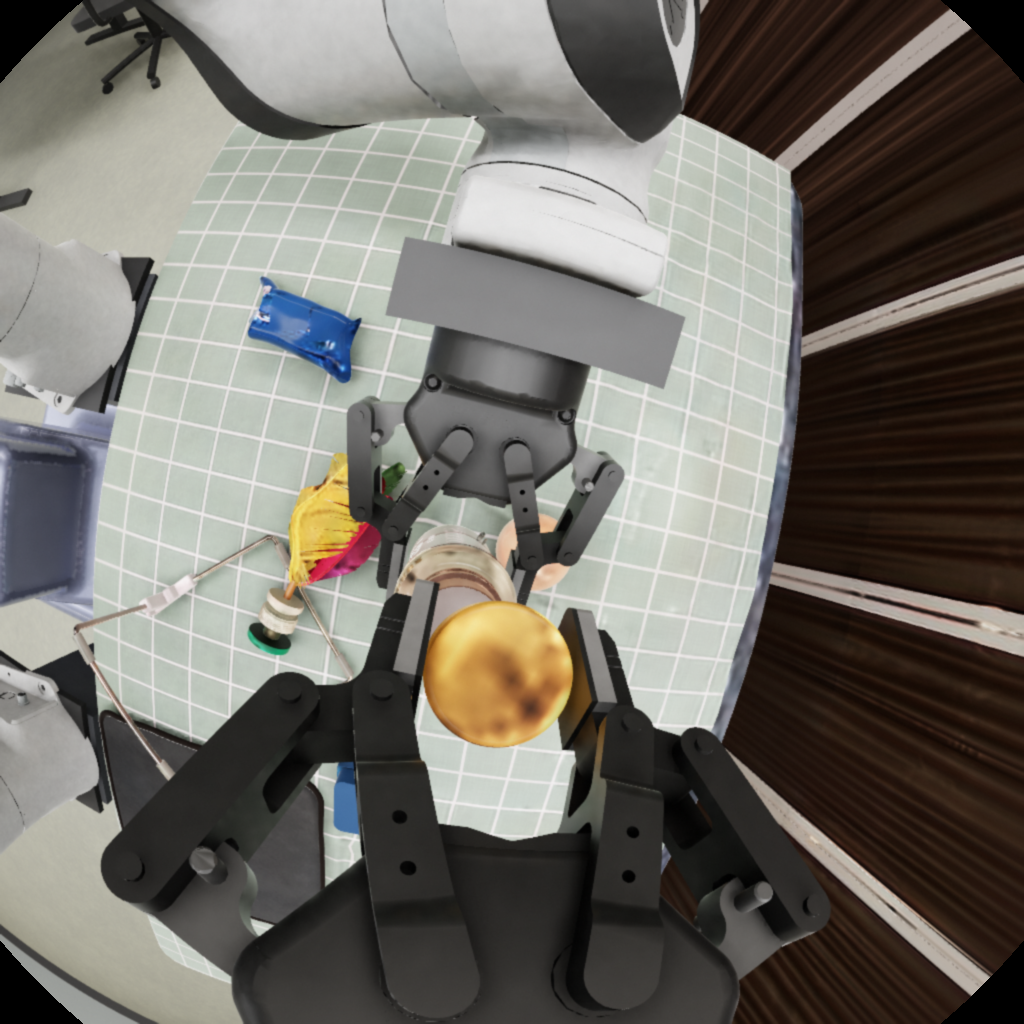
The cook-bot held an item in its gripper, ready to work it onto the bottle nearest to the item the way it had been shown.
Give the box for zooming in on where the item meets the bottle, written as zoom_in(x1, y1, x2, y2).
zoom_in(360, 510, 620, 770)
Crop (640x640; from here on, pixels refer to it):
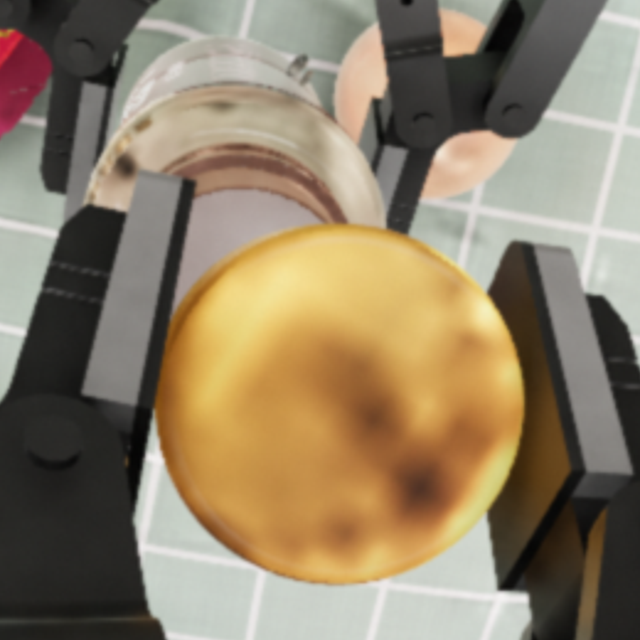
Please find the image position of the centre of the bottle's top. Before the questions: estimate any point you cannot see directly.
(241, 301)
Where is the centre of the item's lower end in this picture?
(325, 392)
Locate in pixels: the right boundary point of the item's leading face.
(487, 359)
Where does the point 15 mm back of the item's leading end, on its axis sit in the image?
(344, 408)
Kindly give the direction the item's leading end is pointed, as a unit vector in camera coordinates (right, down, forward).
[-0.17, 0.22, 0.96]
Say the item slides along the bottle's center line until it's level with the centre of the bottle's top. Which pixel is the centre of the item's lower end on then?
(302, 306)
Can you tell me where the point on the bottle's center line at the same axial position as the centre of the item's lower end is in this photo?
(249, 387)
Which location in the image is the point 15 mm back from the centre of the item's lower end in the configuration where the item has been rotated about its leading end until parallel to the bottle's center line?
(339, 443)
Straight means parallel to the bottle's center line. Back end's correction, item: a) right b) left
b
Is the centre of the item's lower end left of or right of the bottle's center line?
right
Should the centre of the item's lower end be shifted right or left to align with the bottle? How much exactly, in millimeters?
left, 9 mm
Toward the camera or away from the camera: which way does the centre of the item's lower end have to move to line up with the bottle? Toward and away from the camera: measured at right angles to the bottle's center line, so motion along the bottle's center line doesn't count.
toward
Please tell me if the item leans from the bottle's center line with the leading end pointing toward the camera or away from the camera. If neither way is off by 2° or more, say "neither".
away
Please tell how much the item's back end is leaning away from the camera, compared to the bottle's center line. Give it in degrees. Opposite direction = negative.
-14
